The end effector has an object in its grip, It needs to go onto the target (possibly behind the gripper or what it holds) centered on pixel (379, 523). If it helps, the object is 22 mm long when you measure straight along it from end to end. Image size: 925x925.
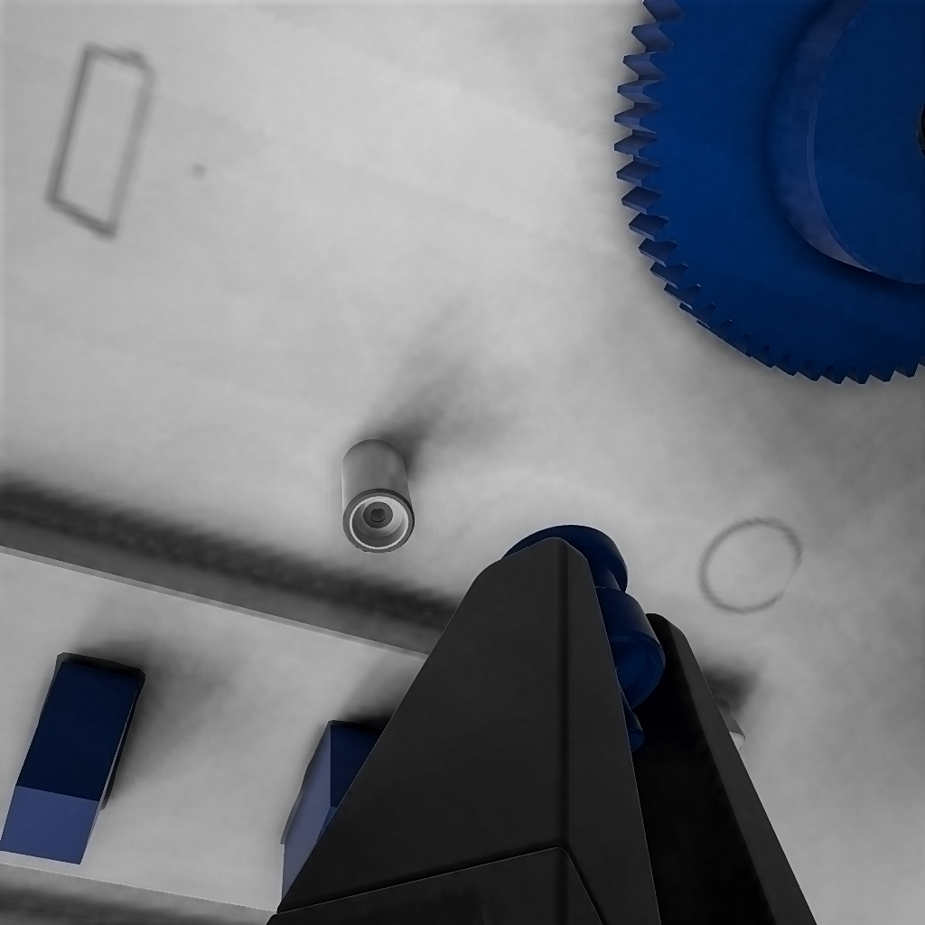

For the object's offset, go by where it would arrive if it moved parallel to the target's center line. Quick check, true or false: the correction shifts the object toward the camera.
True
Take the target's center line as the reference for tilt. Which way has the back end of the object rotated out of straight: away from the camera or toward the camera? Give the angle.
Away from the camera, 15.2°
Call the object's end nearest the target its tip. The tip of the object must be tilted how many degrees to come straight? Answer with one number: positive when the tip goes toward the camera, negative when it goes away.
-15.2°
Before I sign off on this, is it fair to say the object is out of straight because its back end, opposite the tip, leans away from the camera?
Yes
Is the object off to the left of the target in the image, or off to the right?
It's off to the right.
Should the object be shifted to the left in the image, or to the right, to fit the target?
It should be shifted to the left.
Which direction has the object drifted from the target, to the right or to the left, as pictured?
It has drifted to the right.
